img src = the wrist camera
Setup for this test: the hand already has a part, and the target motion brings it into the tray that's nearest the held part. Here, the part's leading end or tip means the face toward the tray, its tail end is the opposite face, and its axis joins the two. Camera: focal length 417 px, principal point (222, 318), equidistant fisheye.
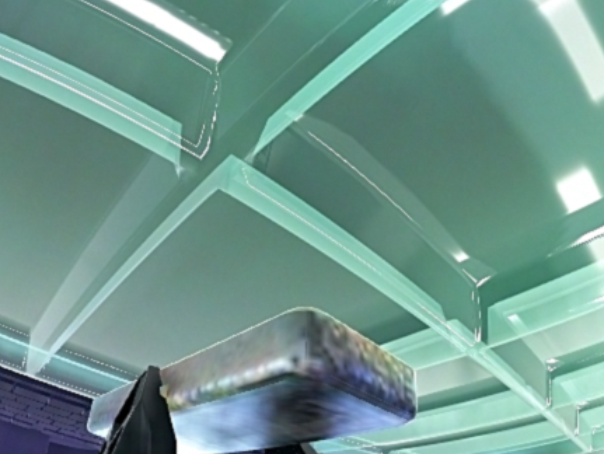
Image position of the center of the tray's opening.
(193, 370)

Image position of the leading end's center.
(219, 388)

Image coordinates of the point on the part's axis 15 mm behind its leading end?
(213, 434)

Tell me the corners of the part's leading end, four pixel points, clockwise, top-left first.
(92, 396), (307, 295), (419, 367), (182, 426)

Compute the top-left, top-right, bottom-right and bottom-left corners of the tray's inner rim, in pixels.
(216, 187), (462, 351), (186, 423), (34, 374)

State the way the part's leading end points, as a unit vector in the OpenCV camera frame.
[0.13, -0.87, 0.48]

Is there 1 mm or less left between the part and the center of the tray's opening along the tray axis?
no

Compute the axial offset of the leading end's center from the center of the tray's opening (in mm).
7 mm

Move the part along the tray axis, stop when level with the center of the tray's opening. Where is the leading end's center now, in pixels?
(222, 368)

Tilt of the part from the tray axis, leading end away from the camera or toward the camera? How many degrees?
away, 1°

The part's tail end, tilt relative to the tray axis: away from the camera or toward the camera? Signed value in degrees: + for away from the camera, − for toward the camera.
-1

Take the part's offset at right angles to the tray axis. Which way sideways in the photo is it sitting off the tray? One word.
right

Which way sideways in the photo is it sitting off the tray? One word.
right

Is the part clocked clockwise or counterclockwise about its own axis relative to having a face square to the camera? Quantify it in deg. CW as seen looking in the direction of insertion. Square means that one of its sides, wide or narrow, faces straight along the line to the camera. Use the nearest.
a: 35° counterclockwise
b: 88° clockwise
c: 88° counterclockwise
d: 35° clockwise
d

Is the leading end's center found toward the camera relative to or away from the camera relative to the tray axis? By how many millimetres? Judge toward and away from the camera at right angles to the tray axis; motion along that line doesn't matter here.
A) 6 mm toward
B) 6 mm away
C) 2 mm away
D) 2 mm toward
A

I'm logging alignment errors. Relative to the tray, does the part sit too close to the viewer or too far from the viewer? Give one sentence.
It sits too close to the viewer.

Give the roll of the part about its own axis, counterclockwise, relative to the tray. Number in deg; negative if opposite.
-2

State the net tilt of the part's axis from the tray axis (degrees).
1°
